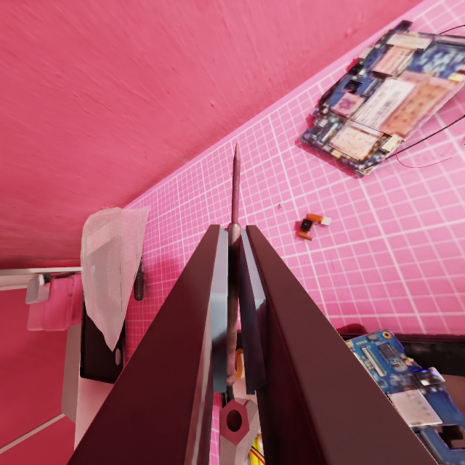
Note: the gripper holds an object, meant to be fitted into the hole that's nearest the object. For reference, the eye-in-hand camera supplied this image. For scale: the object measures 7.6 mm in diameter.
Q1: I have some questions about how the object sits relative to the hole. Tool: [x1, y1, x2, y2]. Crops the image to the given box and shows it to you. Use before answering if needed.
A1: [160, 315, 310, 465]
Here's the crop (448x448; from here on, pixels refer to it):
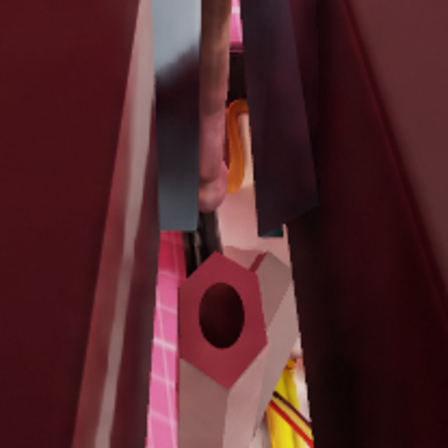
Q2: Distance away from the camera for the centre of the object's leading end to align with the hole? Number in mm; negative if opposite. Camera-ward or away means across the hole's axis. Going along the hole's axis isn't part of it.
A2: -4.7
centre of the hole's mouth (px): (221, 314)
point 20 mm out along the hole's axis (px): (226, 256)
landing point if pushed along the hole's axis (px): (200, 276)
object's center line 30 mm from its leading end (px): (210, 56)
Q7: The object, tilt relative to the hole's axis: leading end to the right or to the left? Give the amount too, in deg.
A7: right, 1 degree
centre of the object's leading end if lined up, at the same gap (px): (229, 226)
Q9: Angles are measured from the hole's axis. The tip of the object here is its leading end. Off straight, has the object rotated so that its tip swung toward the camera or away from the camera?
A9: Toward the camera
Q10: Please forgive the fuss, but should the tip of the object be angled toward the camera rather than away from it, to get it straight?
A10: No
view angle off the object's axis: 30 degrees
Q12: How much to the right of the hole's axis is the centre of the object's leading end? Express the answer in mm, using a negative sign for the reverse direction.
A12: -4.5
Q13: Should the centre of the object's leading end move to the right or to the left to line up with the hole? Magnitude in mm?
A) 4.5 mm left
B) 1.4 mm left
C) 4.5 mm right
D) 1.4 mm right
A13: C
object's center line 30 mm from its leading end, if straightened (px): (211, 70)
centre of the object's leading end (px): (205, 188)
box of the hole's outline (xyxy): [198, 282, 244, 349]
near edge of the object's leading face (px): (202, 215)
